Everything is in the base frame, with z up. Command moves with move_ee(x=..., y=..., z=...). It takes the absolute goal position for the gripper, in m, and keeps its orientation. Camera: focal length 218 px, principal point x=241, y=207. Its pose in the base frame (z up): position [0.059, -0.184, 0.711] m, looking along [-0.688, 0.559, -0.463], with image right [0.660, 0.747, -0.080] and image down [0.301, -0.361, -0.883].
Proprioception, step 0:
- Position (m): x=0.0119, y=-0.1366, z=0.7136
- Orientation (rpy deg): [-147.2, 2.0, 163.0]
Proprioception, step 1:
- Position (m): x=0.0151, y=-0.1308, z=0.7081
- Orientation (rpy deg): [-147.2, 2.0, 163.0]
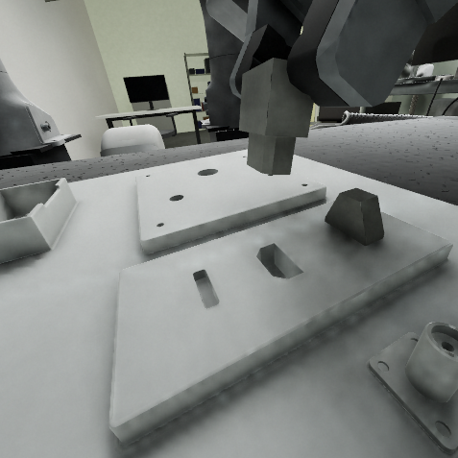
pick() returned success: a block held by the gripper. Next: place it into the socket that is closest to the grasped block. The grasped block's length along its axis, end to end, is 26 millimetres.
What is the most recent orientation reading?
[-147.2, 2.0, 163.0]

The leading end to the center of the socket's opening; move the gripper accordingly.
move_ee(x=0.0196, y=-0.1314, z=0.6741)
